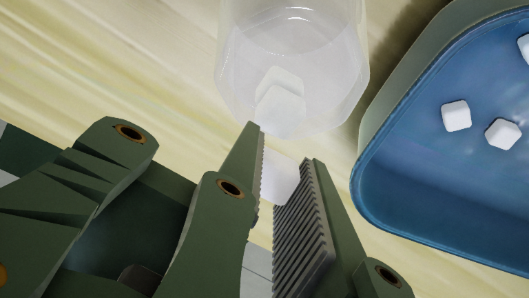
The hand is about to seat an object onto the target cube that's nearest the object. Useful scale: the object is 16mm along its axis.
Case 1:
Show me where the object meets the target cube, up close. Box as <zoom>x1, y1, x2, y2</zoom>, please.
<zoom>160, 60, 360, 260</zoom>
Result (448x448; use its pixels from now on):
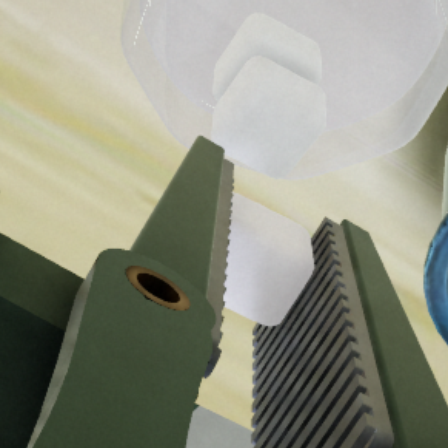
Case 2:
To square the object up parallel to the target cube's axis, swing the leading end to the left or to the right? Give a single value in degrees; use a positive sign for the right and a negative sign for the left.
1
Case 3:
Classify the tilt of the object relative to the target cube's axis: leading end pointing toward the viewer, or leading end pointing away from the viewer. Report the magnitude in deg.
Away, 23°
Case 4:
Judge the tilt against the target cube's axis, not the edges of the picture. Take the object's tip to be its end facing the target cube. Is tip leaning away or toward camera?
away
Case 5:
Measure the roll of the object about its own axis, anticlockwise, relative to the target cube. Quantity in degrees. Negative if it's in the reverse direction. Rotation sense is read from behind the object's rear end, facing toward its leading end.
5
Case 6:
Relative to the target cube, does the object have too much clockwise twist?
No.
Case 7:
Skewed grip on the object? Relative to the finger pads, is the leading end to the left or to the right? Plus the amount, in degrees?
0°
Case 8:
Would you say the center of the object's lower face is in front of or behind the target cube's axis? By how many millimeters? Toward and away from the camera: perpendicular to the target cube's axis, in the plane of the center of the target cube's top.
In front, 0.2 mm
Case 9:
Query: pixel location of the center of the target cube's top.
[267, 139]
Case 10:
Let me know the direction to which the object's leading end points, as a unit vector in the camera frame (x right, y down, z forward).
[0.03, -0.29, 0.96]
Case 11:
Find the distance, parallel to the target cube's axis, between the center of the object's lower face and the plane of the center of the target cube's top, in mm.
26.1 mm
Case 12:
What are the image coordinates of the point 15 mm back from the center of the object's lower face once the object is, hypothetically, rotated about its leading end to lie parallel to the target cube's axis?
[247, 309]
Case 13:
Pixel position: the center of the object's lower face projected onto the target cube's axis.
[263, 241]
